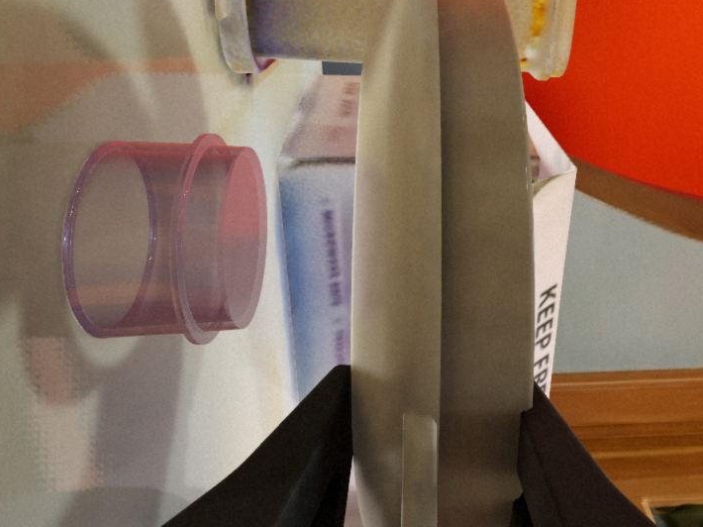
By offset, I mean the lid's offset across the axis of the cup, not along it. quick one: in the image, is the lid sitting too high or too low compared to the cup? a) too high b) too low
b
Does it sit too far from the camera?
Yes.
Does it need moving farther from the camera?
No.
